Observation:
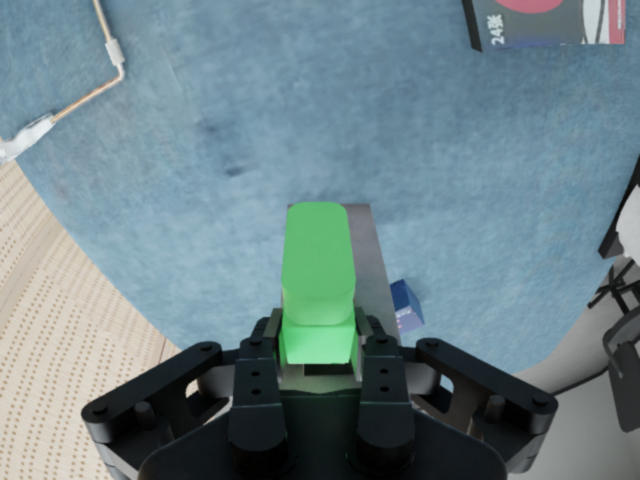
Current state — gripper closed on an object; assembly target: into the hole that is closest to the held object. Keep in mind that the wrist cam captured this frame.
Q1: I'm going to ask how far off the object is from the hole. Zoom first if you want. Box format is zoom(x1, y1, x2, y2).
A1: zoom(190, 210, 420, 440)
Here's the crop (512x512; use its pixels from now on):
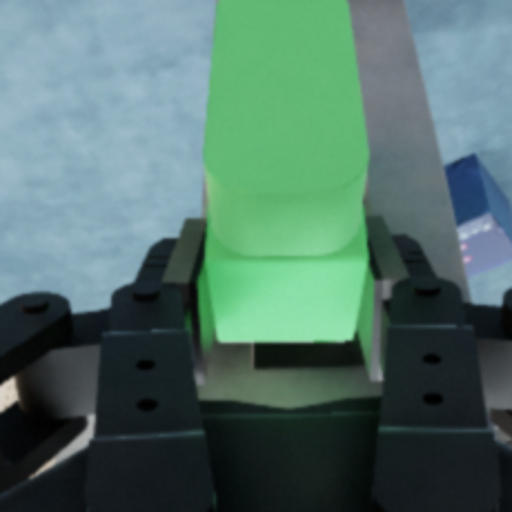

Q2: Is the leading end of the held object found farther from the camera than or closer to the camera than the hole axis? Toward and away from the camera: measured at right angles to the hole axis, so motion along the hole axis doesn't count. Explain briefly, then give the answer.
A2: Leading end at (283, 232), hole at (314, 253)
Gap along the axis ≈ 4.8 mm
Pushed straight in, it lands at (283, 242)
Its miss has a component of 9.8 px farther from the camera
Scale that way ≈ 3.25 px/mm
Offset = 9.8 / 3.25 = 3.0 mm
Final answer: farther

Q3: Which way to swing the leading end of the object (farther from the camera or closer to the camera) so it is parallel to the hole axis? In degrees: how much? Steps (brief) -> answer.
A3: Leading end at (283, 232)
50 mm back along its center line: (286, 90)
If it were straight, that would be at (285, 94)
The difference has a component of 4.1 px farther from the camera
At about 3.55 px/mm, that's 4.1 / 3.55 = 1.2 mm
Its back end leans asin(1.2 / 50) = 1° that way, so its leading end points closer to the camera
Final answer: farther, 1°

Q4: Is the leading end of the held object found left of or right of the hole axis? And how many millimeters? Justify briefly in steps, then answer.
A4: Leading end at (283, 232), hole at (314, 253)
Gap along the axis ≈ 4.8 mm
Pushed straight in, it lands at (283, 242)
Its miss has a component of 31.2 px left
Scale that way ≈ 3.88 px/mm
Offset = 31.2 / 3.88 = 8.0 mm
Final answer: left, 8.0 mm

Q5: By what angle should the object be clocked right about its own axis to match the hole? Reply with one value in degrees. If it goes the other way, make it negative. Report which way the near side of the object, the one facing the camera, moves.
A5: 1

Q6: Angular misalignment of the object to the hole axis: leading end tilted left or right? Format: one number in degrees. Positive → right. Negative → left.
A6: 0

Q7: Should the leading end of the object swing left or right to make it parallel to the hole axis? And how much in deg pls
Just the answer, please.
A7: 0°

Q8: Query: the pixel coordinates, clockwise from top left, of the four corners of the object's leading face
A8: (226, 140), (337, 140), (354, 342), (217, 343)

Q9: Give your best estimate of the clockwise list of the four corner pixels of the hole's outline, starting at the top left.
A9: (251, 158), (364, 156), (390, 364), (251, 369)

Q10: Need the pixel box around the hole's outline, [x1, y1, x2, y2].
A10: [251, 156, 390, 369]

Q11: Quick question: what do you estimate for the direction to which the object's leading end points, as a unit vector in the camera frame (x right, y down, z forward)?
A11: [-0.02, 0.74, 0.67]

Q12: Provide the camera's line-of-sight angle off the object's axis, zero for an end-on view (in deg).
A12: 34°

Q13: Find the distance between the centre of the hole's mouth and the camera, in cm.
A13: 18.1 cm

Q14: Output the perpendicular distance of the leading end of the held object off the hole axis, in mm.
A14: 8.6 mm

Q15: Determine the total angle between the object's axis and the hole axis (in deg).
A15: 1°
